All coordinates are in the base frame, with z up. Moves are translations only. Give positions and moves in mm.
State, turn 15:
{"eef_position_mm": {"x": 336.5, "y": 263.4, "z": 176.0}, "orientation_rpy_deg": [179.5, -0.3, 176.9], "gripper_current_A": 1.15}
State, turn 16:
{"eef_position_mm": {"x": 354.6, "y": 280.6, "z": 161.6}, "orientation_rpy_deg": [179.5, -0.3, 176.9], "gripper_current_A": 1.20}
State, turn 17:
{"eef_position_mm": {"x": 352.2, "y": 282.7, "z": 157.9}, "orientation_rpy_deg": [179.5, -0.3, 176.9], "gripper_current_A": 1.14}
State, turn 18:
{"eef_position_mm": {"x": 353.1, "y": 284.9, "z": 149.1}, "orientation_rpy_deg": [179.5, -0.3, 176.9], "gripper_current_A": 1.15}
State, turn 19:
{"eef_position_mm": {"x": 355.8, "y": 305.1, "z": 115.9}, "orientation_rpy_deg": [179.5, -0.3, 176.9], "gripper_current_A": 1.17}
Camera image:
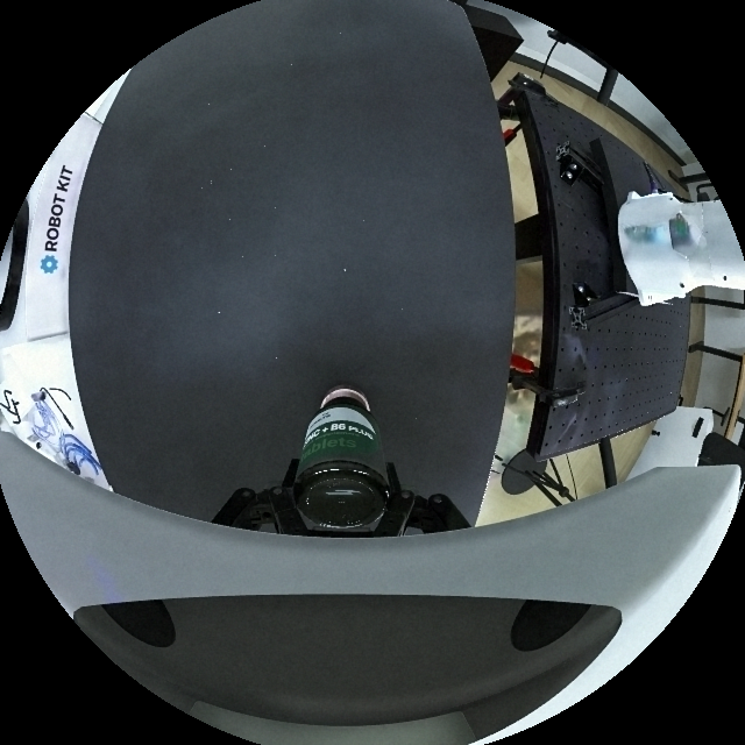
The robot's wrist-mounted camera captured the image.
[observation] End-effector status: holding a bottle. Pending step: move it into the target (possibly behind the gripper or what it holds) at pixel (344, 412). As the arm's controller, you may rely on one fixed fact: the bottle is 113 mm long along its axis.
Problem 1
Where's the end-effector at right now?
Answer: {"x": 355.8, "y": 305.1, "z": 115.9}
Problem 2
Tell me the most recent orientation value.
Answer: [179.5, -0.3, 176.9]
